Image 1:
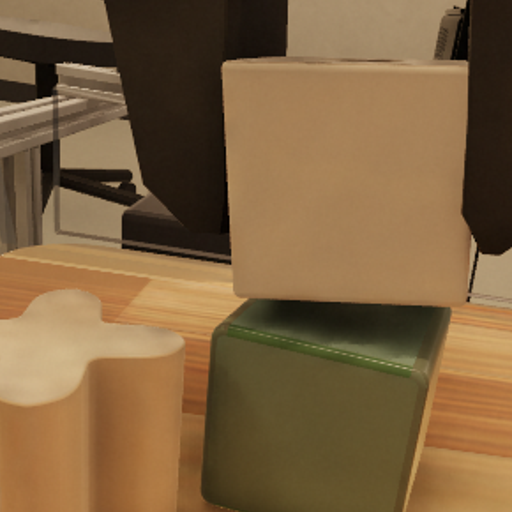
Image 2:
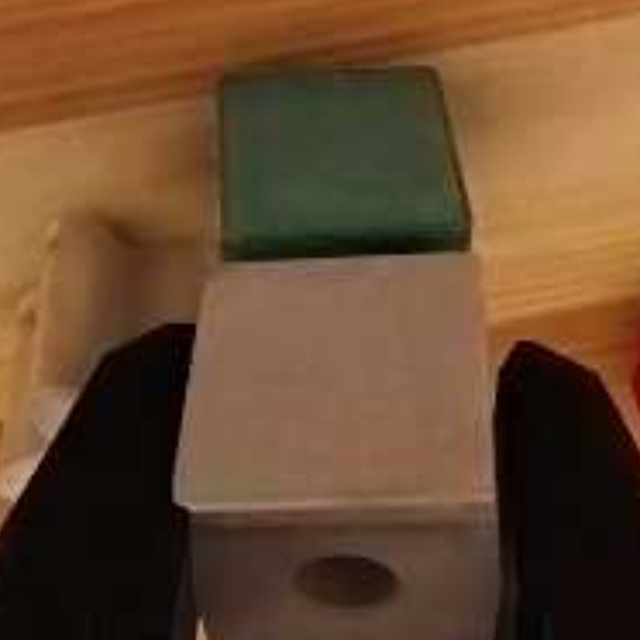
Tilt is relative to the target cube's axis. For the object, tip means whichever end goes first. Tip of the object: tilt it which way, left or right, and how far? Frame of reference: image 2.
8° to the left

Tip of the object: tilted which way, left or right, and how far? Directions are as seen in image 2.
8° to the right

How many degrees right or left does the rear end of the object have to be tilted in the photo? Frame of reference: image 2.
8° right.

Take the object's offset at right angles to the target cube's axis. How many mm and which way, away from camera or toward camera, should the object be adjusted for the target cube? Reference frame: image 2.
3.3 mm away from the camera.

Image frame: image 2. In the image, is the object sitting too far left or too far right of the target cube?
Right

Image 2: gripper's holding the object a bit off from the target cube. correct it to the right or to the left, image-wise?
to the left

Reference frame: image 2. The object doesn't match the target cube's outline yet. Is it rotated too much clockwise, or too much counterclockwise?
It's rotated too much counterclockwise.

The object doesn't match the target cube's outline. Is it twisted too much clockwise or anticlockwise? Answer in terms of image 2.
anticlockwise

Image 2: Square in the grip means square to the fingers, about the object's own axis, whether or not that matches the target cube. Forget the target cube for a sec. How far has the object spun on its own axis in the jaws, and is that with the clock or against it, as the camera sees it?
7 degrees against the clock
